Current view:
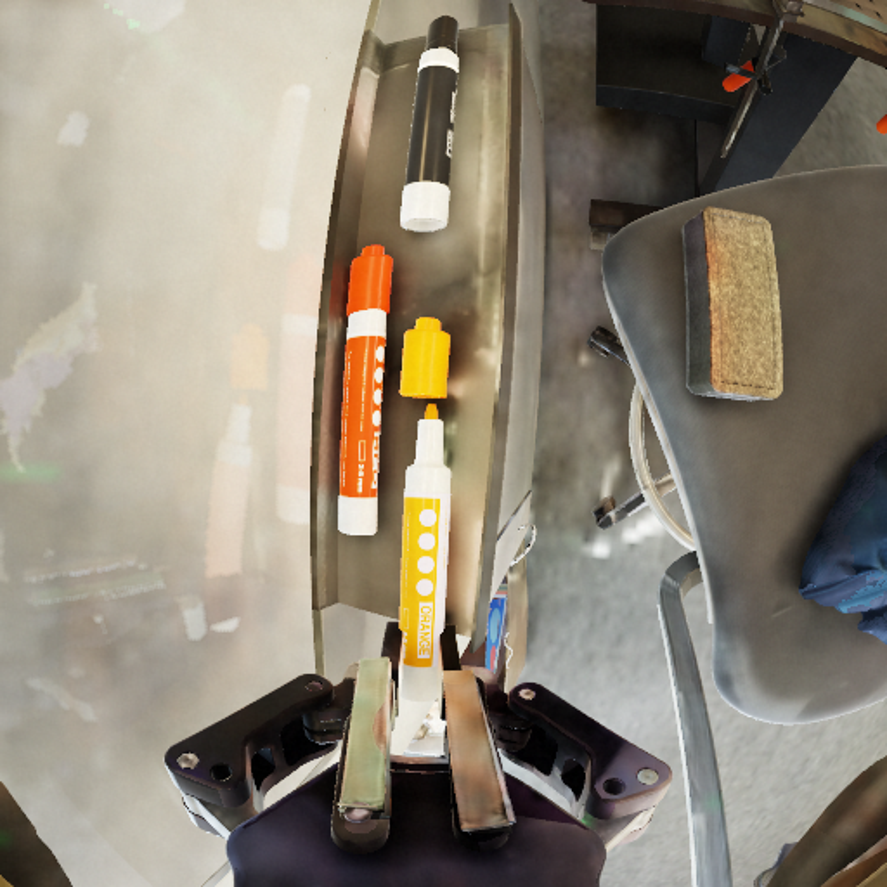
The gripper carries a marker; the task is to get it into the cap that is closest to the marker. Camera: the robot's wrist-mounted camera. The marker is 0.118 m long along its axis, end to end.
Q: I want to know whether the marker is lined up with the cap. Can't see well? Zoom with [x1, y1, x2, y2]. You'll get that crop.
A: [350, 360, 530, 540]
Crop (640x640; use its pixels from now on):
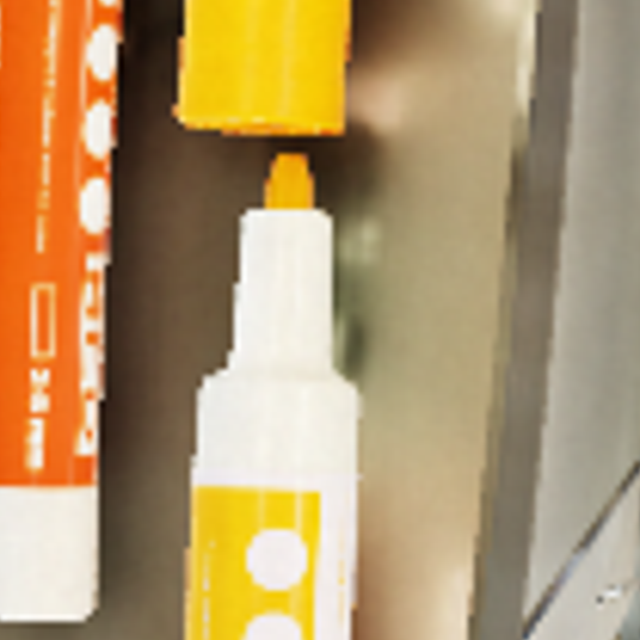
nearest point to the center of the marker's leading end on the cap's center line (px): (257, 155)
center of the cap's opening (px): (259, 127)
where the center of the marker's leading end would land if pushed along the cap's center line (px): (293, 130)
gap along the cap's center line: 3 mm
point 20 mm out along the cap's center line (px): (246, 312)
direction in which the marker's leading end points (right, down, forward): [0.04, -0.99, 0.12]
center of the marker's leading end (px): (291, 157)
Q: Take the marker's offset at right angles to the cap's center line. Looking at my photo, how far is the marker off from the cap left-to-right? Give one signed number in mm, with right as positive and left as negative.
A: +4 mm
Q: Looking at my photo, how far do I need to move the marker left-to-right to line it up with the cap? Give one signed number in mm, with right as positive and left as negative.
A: -4 mm
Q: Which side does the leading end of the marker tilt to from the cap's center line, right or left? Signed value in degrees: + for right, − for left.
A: -1
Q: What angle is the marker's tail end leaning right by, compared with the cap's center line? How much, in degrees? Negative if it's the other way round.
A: 1
